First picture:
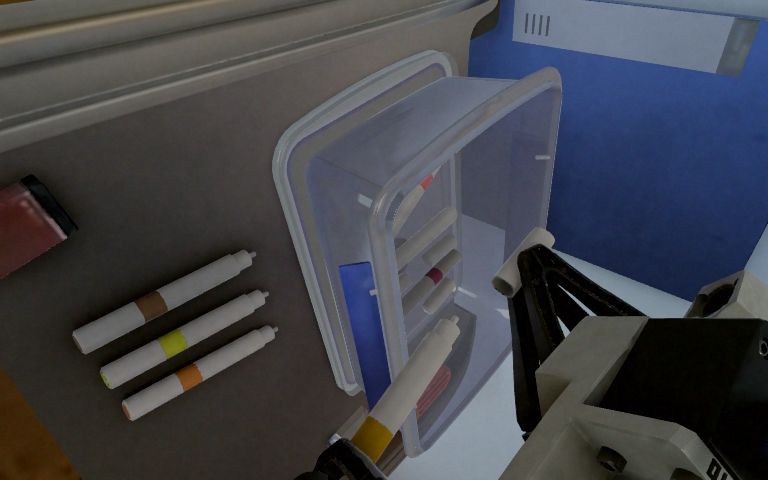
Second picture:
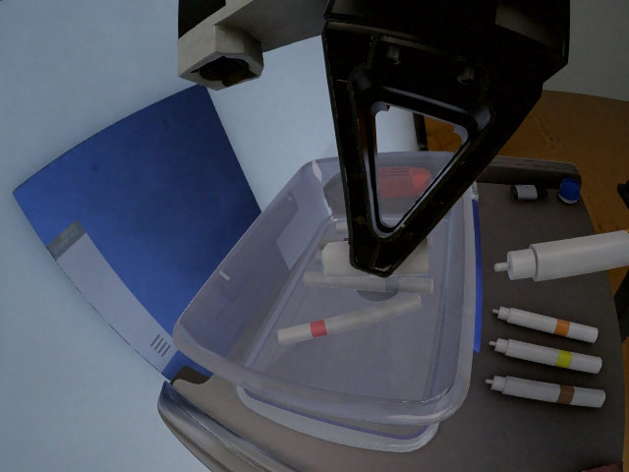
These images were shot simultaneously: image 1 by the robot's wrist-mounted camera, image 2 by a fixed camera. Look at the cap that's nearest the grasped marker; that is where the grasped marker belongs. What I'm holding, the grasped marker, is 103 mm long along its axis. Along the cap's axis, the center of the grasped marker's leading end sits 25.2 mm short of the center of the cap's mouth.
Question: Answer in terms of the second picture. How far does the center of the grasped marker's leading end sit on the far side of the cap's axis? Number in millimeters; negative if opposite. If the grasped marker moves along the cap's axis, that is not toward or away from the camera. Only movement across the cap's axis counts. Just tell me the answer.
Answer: 5.2
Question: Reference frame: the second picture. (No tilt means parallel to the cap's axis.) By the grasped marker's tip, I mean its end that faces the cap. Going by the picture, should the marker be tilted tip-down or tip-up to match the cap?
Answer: tip-up
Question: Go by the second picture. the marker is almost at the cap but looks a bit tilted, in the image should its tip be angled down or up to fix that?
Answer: its tip should be angled up.
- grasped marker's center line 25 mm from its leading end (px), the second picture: (555, 259)
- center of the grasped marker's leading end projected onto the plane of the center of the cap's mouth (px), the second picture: (428, 272)
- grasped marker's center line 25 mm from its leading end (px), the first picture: (427, 358)
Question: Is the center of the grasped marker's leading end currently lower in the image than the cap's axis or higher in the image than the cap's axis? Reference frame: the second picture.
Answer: lower
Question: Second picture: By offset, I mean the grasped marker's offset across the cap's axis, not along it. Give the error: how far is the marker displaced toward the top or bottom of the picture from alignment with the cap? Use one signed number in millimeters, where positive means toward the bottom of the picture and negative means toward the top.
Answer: +6.2 mm
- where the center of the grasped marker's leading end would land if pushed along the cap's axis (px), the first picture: (488, 278)
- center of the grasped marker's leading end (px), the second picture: (494, 267)
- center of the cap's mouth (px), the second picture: (427, 254)
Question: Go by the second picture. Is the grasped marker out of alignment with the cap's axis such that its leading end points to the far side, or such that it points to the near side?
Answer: far side
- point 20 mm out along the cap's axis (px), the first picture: (478, 317)
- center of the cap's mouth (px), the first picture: (503, 287)
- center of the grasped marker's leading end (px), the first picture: (457, 316)
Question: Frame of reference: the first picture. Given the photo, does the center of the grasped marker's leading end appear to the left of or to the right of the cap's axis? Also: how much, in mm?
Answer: 7.6 mm left
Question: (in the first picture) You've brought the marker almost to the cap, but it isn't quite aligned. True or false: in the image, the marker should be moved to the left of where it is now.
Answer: False
